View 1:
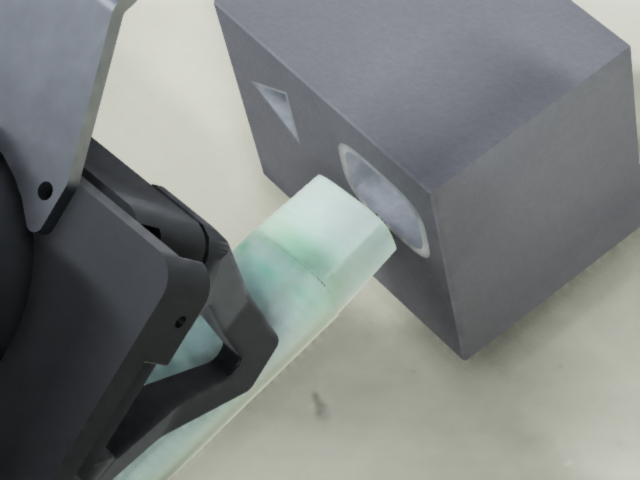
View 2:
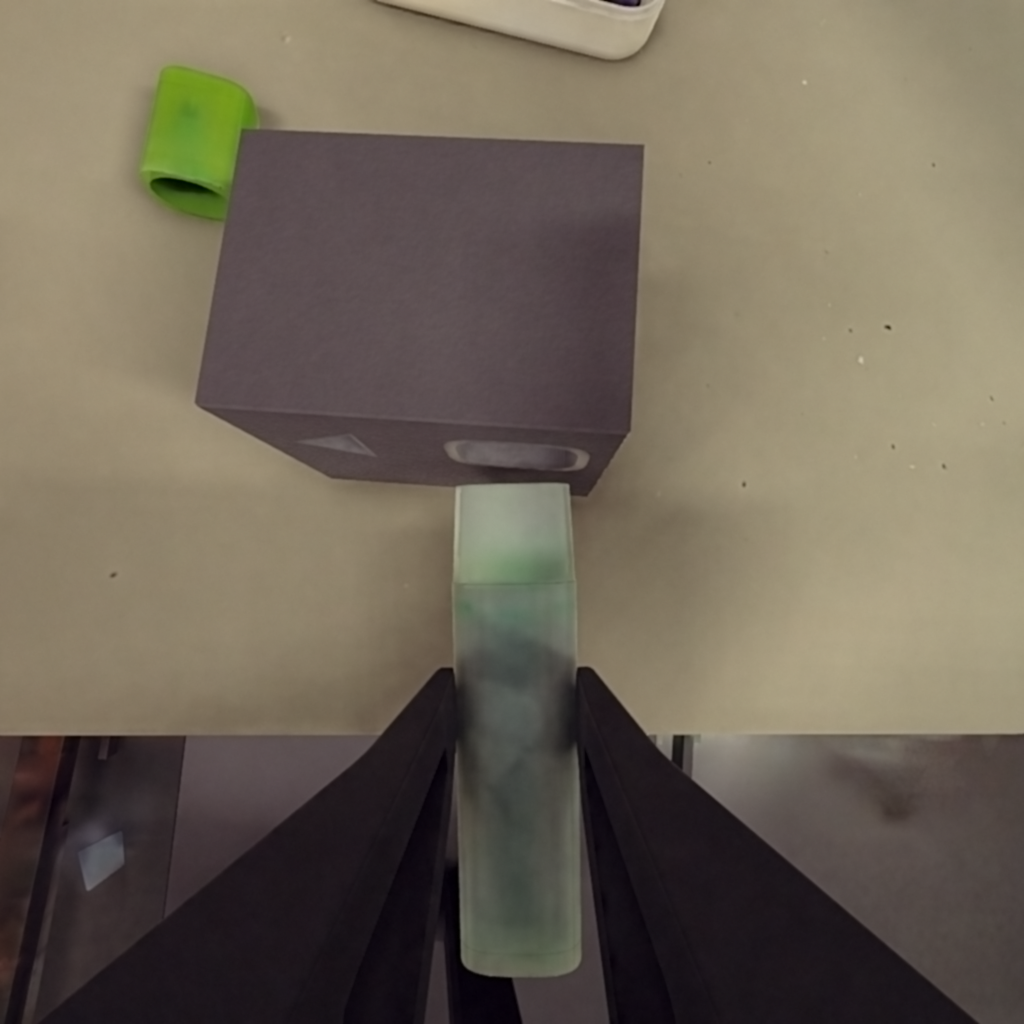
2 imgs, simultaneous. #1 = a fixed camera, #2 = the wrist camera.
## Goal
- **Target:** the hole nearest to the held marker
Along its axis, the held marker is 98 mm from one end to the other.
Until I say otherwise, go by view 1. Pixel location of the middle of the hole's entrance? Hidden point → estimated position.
(383, 200)
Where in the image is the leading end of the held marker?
(357, 212)
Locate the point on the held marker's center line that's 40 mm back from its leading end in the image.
(234, 332)
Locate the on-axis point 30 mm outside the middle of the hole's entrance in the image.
(282, 275)
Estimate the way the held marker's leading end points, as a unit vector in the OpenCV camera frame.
[0.69, -0.68, 0.23]
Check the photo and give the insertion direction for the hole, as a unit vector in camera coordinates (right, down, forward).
[0.78, -0.57, 0.27]
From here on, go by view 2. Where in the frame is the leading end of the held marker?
(512, 486)
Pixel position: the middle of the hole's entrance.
(516, 456)
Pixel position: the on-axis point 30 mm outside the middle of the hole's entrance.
(506, 590)
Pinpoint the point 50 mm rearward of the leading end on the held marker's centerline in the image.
(516, 717)
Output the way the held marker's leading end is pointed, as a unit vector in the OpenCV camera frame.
[-0.02, -1.00, 0.03]
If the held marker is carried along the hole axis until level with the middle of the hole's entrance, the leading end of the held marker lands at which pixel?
(515, 454)
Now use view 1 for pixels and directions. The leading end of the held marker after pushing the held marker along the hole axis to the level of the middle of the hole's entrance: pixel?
(381, 194)
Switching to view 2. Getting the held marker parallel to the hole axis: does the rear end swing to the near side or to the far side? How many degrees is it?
Near side, 6.2°
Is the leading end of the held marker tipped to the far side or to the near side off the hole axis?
Near side
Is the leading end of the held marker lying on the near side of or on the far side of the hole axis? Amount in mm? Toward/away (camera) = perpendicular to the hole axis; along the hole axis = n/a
Near side, 2.2 mm
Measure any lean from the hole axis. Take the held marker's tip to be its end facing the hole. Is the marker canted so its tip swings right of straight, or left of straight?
Left
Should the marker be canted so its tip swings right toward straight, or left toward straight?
Right
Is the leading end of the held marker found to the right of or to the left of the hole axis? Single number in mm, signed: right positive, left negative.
-0.4
